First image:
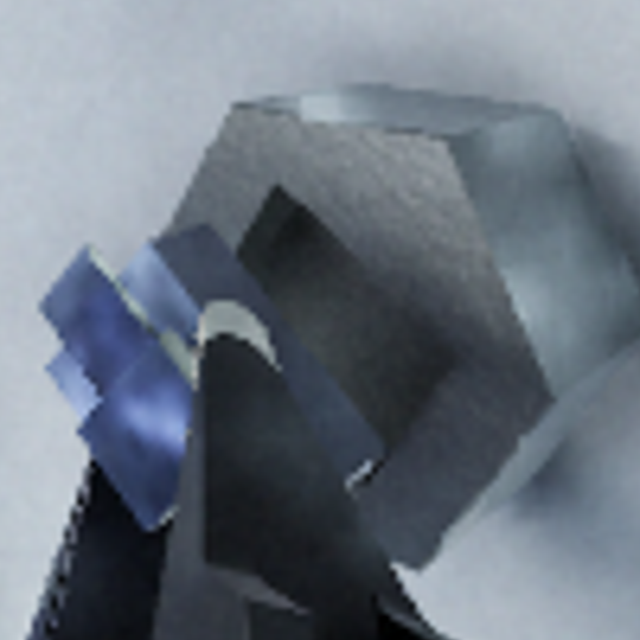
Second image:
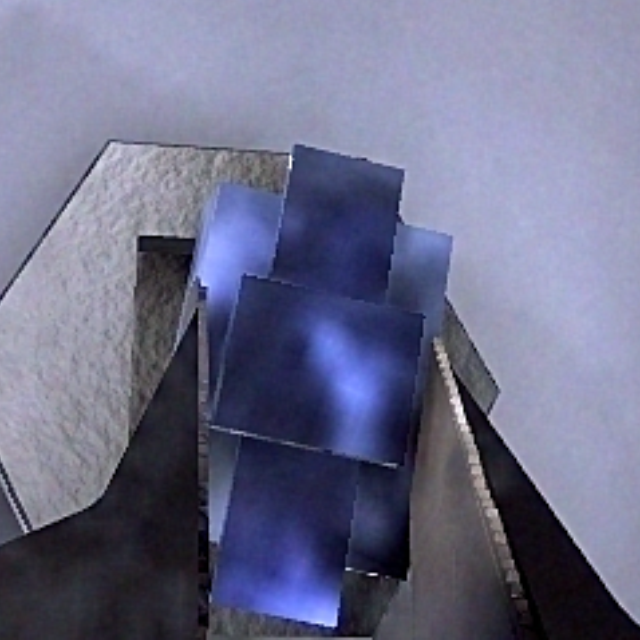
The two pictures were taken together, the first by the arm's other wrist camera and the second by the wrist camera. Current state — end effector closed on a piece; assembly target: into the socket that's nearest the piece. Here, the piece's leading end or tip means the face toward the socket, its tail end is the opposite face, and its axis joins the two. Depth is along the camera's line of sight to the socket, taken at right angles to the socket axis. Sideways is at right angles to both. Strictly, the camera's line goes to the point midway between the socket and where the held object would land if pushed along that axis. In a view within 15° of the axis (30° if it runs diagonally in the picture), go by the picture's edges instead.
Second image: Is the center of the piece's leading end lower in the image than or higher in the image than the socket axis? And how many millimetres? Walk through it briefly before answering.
Leading end at x=285, y=384, socket at x=235, y=378
Gap along the axis ≈ 18.3 mm
Pushed straight in, it lands at x=246, y=408
Its miss has a component of 29.2 px toward the bottom of the picture
Scale that way ≈ 10.71 px/mm
Offset = 29.2 / 10.71 = 2.7 mm
=> 2.7 mm lower
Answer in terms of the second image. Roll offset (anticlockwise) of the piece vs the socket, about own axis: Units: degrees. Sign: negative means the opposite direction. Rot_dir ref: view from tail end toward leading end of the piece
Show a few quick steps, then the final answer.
Across its leading end, its midline runs from x=256, y=551 to x=311, y=231
Matched to the socket, that would run from x=282, y=554 to x=287, y=228
So it's rolled about 9° clockwise
=> -9
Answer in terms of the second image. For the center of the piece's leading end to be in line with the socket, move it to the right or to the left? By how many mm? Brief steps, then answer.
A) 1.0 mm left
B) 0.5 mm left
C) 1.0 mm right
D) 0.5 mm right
Leading end at x=285, y=384, socket at x=235, y=378
Gap along the axis ≈ 18.3 mm
Pushed straight in, it lands at x=246, y=408
Its miss has a component of 10.8 px to the right
Scale that way ≈ 10.36 px/mm
Offset = 10.8 / 10.36 = 1.0 mm
=> A
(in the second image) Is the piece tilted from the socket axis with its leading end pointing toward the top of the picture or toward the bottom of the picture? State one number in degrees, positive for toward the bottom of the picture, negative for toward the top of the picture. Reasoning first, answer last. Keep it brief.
Leading end at x=285, y=384
10 mm back along its center line: x=314, y=372
If it were straight, that would be at x=312, y=368
The difference has a component of 3.5 px toward the bottom of the picture
At about 13.68 px/mm, that's 3.5 / 13.68 = 0.3 mm
Its tail end leans asin(0.3 / 10) = 2° that way, so its leading end points toward the top of the picture
=> -2
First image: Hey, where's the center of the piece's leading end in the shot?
x=237, y=392
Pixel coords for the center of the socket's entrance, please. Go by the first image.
x=320, y=332
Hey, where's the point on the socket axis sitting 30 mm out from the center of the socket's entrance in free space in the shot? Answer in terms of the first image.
x=129, y=418
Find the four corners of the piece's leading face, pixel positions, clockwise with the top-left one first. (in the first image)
x=208, y=222, x=389, y=450, x=266, y=561, x=108, y=343
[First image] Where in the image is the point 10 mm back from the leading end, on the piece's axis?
x=169, y=427
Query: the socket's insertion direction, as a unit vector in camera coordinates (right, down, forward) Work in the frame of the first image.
[0.59, -0.11, 0.80]
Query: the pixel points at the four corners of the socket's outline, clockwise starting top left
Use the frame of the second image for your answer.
x=137, y=234, x=336, y=246, x=338, y=530, x=123, y=524
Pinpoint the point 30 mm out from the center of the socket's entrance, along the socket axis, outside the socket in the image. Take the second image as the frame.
x=302, y=328
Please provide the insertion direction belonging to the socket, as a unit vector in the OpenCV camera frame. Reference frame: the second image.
[-0.16, 0.32, 0.93]
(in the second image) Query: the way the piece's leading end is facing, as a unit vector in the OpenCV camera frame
[-0.18, 0.30, 0.94]
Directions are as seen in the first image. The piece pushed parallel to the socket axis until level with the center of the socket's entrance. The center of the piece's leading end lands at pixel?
x=343, y=342
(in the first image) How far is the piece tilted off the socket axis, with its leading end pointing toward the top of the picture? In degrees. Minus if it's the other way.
+1
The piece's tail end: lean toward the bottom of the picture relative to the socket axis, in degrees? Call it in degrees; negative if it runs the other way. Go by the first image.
+1
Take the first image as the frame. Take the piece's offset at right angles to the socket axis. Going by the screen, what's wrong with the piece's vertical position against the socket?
It's low
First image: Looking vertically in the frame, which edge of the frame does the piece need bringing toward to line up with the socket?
The top edge
